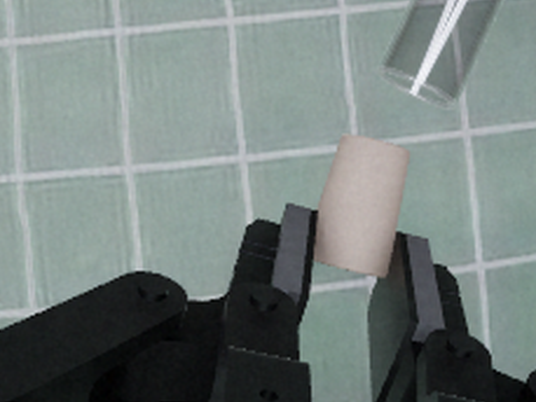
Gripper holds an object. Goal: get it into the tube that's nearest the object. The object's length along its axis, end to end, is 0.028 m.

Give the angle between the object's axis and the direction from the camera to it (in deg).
84°

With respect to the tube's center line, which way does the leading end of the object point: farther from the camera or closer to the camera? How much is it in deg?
Farther, 1°

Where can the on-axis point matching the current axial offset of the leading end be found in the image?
(387, 149)

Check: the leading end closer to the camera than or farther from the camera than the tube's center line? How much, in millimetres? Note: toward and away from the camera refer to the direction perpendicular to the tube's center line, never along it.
Can't tell exactly from this view: somewhere between 4 mm closer and 9 mm farther. A closer look or another angle would help.

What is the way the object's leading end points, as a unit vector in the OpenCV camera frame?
[0.26, -0.94, 0.22]

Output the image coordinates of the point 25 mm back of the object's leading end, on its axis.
(346, 254)

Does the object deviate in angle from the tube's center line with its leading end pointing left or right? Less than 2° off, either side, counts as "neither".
Left

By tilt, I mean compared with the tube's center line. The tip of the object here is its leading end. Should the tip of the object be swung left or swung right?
It should be swung right.

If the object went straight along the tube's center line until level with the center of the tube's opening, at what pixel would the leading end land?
(404, 84)

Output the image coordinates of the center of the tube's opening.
(415, 91)

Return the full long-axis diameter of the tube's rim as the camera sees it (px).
78 px

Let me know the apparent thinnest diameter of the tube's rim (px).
12 px

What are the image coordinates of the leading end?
(376, 142)

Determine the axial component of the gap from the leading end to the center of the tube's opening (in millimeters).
14 mm
